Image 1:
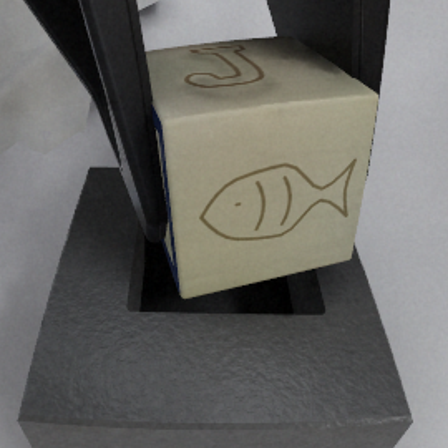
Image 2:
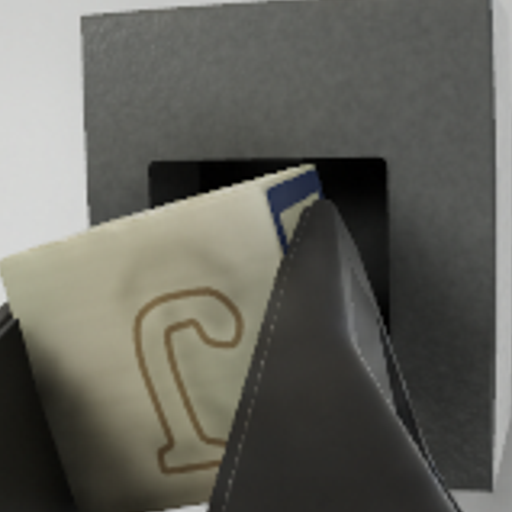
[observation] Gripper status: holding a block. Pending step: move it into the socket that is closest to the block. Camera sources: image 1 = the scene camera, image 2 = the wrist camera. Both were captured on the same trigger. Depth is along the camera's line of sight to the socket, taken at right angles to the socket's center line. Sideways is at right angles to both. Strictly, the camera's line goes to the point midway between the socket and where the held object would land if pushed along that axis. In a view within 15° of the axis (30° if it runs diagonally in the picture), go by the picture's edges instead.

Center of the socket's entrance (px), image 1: [223, 247]
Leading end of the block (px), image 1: [241, 226]
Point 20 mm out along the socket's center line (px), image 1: [233, 146]
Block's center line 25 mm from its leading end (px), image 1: [241, 93]
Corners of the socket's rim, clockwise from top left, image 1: [142, 194], [296, 199], [326, 314], [125, 311]
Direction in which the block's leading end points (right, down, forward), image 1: [0.03, 0.74, 0.67]
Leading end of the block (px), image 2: [237, 306]
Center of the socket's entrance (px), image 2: [266, 283]
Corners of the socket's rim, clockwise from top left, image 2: [147, 160], [387, 157], [390, 408], [159, 394]
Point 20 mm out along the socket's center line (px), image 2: [210, 316]
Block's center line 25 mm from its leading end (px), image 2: [176, 357]
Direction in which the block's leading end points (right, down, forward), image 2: [0.20, -0.11, 0.97]
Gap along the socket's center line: 3 mm
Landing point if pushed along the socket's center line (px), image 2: [244, 301]
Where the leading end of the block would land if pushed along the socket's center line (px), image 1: [240, 238]

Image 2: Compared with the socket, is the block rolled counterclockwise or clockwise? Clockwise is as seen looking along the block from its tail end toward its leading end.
Counterclockwise

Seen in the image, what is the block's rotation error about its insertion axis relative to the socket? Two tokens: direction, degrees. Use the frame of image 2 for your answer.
anticlockwise 15

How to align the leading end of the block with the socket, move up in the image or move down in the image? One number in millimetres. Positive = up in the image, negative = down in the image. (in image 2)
1

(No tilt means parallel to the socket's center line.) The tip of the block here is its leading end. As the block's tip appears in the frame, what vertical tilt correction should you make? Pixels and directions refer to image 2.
Tip tilted down

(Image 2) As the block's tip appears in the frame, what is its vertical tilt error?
Tip tilted up

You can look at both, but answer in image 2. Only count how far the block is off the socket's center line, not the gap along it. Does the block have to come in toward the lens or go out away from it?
in

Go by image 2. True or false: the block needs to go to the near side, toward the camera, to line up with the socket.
True

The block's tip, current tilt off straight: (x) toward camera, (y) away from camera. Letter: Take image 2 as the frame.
y

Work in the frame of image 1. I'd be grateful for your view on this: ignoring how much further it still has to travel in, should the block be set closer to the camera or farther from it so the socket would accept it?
closer

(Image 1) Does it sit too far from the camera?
Yes.
